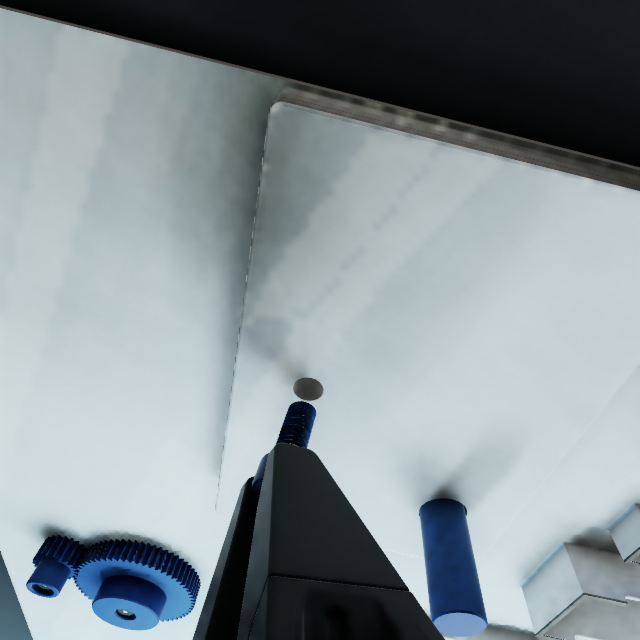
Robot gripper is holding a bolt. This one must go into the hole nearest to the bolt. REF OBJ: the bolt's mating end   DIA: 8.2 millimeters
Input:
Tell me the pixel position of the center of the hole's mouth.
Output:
(308, 389)
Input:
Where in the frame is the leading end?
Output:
(302, 410)
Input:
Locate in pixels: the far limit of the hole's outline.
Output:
(306, 400)
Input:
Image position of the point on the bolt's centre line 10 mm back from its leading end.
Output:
(294, 436)
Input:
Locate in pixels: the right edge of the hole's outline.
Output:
(323, 392)
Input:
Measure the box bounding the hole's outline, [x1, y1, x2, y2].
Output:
[293, 377, 323, 400]
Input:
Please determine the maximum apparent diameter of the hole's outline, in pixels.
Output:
30
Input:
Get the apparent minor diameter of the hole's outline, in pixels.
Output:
22
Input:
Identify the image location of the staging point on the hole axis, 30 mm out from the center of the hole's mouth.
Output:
(294, 473)
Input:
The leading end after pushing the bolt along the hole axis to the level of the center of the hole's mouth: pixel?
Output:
(305, 394)
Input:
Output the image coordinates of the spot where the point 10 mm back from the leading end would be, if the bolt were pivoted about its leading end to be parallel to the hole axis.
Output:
(297, 437)
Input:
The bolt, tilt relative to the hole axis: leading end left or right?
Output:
right
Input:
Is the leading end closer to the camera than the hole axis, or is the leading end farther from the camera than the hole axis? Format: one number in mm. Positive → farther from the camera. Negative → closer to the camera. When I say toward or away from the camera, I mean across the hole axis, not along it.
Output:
+2
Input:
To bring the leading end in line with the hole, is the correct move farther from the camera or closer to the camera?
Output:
closer
